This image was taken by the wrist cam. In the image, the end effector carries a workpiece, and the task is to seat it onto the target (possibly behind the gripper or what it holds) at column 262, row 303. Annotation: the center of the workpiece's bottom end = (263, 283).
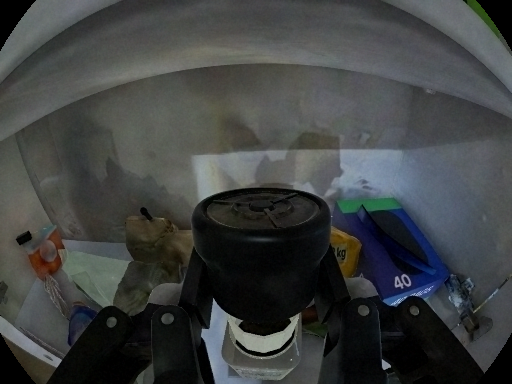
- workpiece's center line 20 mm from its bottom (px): (263, 246)
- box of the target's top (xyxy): [224, 273, 300, 337]
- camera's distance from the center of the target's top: 11.3 cm
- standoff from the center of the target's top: 21.7 mm
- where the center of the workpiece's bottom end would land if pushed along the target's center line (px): (263, 304)
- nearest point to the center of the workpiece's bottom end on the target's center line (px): (262, 282)
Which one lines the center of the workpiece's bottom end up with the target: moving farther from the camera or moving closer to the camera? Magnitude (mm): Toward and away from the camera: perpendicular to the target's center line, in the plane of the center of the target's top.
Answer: 0.8 mm farther
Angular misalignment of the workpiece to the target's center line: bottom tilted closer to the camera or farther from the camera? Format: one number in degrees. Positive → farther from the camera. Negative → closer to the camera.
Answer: -17
